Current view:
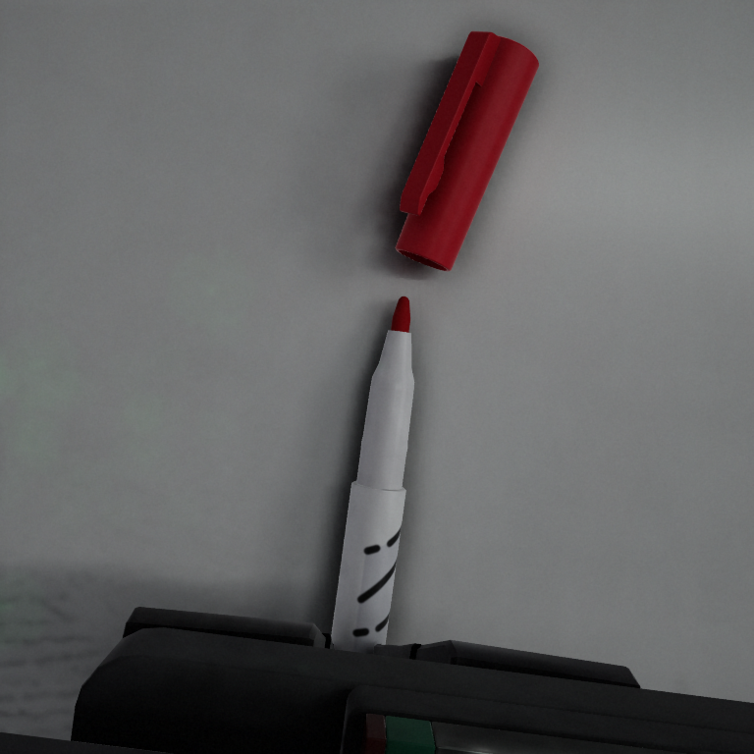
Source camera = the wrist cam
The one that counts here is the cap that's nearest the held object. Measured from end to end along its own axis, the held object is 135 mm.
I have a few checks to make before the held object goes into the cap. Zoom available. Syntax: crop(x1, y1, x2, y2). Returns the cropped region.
crop(290, 170, 560, 440)
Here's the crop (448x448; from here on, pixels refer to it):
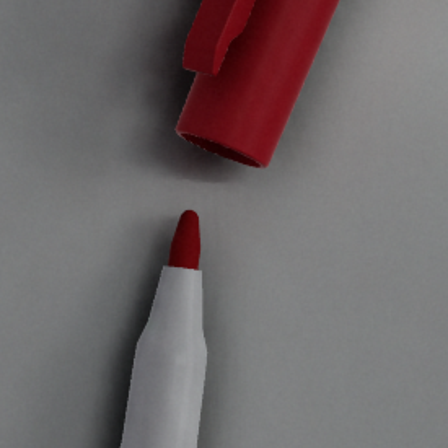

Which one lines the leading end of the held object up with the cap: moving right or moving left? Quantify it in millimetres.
Right, 0.6 mm

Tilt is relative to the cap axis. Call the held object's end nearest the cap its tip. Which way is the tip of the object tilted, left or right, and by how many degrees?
Left, 14 degrees

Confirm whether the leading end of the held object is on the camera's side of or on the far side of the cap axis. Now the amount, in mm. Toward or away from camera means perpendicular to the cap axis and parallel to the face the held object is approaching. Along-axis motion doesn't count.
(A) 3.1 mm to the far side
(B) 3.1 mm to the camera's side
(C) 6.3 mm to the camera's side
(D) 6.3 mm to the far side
A

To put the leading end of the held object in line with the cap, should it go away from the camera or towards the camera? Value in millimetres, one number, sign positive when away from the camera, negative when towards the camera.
-3.1

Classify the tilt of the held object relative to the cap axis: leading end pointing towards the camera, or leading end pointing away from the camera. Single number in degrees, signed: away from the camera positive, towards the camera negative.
2
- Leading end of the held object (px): (190, 209)
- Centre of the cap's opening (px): (220, 150)
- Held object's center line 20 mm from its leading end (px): (166, 388)
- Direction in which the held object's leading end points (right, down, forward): [0.13, -0.99, 0.00]
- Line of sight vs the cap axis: 83°
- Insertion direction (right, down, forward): [0.38, -0.93, -0.04]
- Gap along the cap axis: 6.9 mm
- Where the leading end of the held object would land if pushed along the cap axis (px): (214, 151)
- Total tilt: 15°
